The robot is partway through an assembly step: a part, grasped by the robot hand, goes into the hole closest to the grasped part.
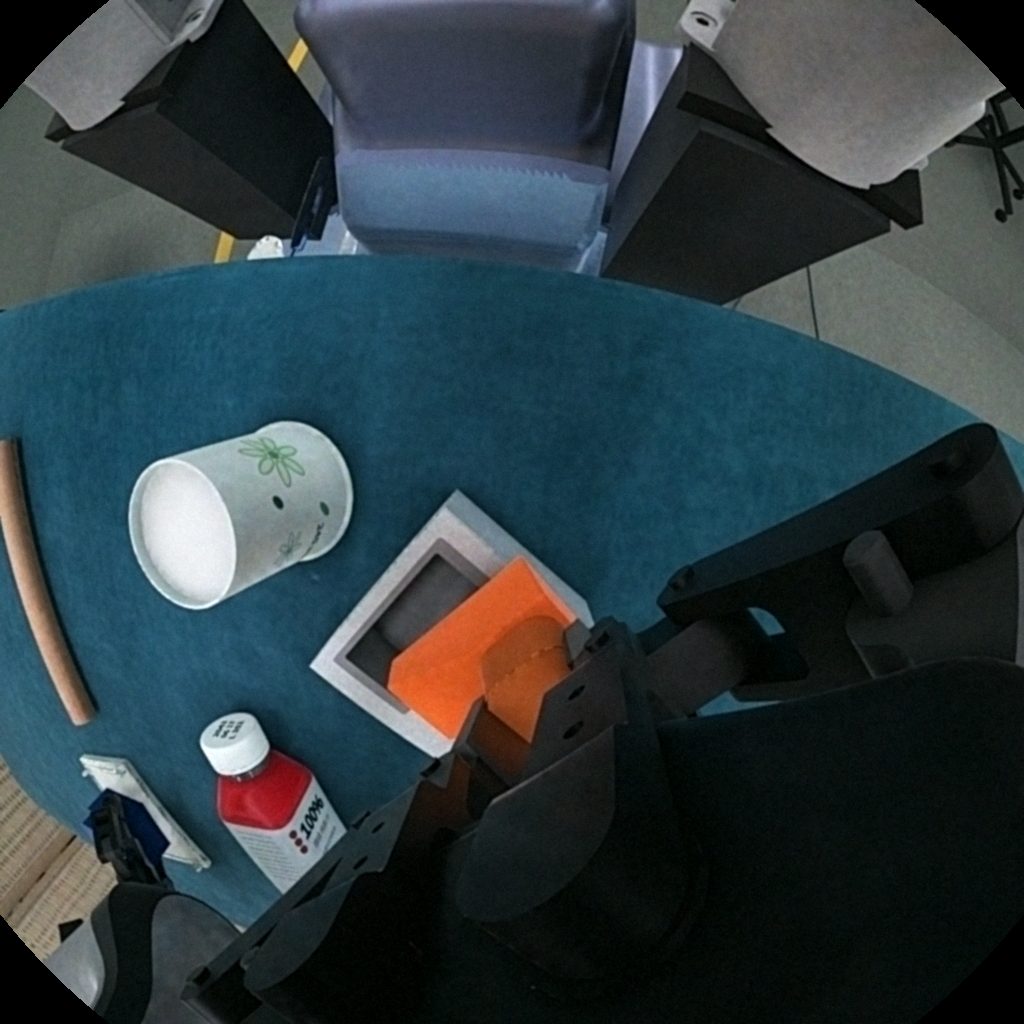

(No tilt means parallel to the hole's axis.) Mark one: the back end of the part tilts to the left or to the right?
right
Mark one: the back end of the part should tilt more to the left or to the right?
left
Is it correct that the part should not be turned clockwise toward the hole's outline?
Yes
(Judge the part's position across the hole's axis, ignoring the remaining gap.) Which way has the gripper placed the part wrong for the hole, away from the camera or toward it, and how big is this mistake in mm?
Toward the camera, 14 mm.
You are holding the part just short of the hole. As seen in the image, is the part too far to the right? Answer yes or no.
Yes
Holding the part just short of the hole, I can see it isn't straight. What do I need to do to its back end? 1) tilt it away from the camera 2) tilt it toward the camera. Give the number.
1
